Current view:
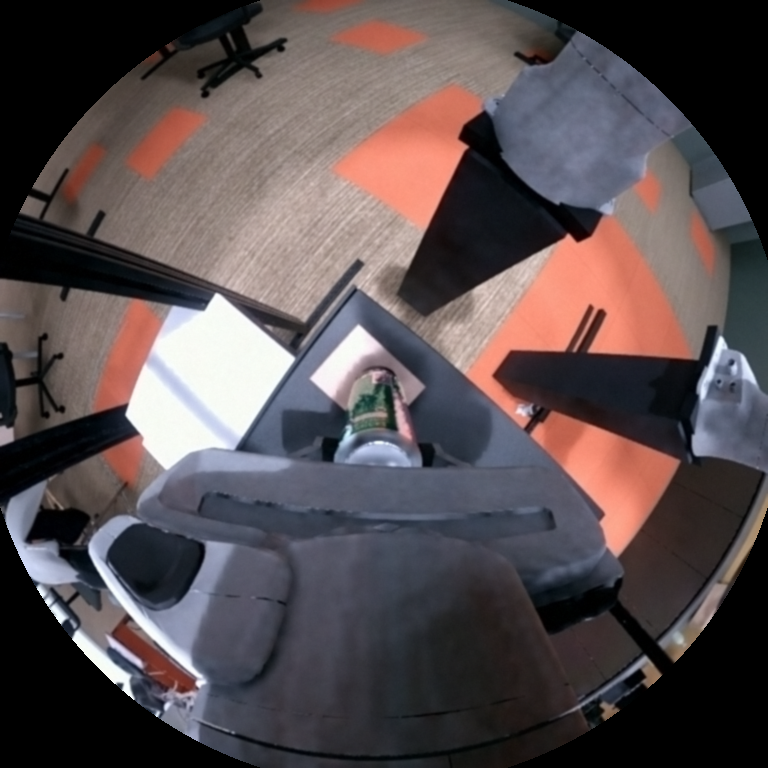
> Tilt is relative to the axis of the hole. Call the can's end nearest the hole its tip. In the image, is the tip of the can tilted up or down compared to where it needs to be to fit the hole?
up
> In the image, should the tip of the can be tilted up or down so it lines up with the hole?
down
